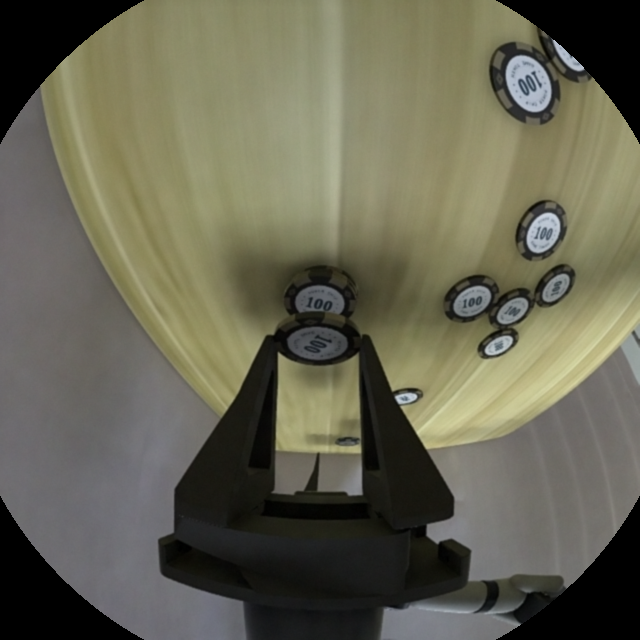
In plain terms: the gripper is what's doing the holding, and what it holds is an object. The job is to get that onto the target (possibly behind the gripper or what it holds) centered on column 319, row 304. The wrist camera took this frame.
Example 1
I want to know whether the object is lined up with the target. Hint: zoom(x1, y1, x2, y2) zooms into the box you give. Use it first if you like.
zoom(240, 210, 400, 370)
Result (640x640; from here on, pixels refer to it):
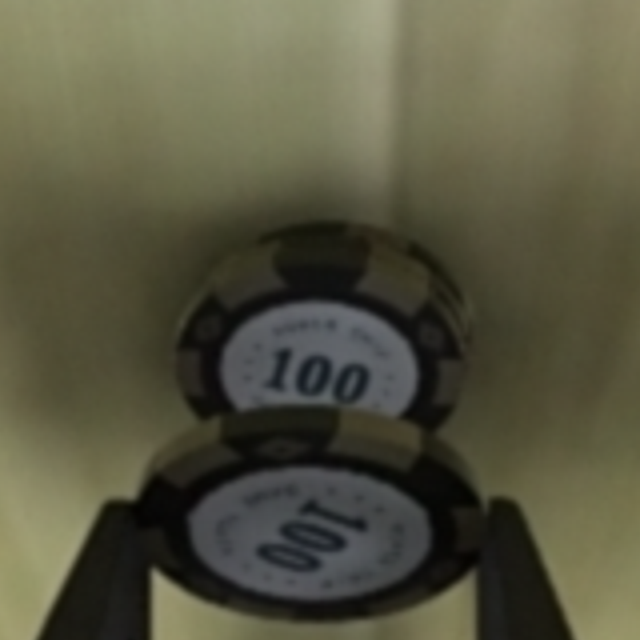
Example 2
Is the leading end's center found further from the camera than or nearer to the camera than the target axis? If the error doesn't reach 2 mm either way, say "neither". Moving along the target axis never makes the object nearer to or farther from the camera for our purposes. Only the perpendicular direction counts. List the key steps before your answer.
Leading end at (310,516), target at (318,378)
Gap along the axis ≈ 28.6 mm
Pushed straight on, it lands at (321,344)
Its miss has a component of 33.1 px nearer to the camera
Scale that way ≈ 5.32 px/mm
Offset = 33.1 / 5.32 = 6.2 mm
Answer: Nearer
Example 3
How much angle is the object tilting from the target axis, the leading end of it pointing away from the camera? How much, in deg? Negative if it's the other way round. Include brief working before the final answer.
If it were straight, the object would be seen about 53° from end-on
It's seen about 56° from end-on
Its tail end leans 56 - 53 = 3° further from the camera, so its leading end points nearer to the camera
Answer: -3
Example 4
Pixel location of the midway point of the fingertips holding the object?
(311,517)
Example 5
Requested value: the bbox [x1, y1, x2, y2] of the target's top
[175, 263, 465, 471]
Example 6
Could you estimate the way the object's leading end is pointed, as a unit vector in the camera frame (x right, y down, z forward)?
[0.02, -0.79, 0.62]
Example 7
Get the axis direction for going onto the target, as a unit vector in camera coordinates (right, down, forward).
[0.04, -0.75, 0.66]
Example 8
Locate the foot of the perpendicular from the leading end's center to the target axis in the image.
(307,548)
